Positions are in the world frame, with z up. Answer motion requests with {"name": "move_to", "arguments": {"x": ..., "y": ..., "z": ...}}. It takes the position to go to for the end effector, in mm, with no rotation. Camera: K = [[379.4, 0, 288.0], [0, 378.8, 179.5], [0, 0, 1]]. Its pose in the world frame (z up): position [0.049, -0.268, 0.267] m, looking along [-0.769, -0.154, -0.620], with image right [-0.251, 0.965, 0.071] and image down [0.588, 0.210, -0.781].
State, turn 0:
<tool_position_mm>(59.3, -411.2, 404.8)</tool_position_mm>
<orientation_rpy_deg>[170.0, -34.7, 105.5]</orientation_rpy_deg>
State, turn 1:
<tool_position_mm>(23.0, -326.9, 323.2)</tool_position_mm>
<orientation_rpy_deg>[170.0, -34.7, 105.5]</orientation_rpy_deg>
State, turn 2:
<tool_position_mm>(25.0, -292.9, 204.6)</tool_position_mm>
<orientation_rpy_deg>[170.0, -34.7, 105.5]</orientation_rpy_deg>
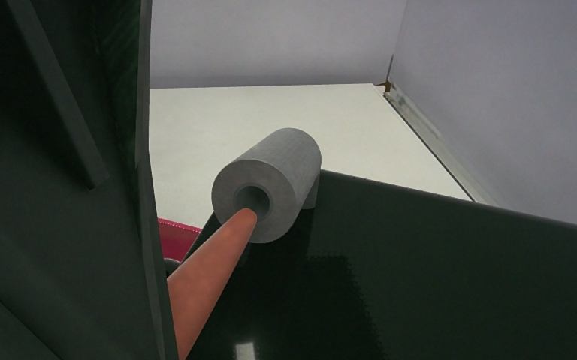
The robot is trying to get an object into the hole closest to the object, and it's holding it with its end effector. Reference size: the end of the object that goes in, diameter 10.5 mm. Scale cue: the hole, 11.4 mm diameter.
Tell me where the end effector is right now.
(25.0, -292.9, 204.6)
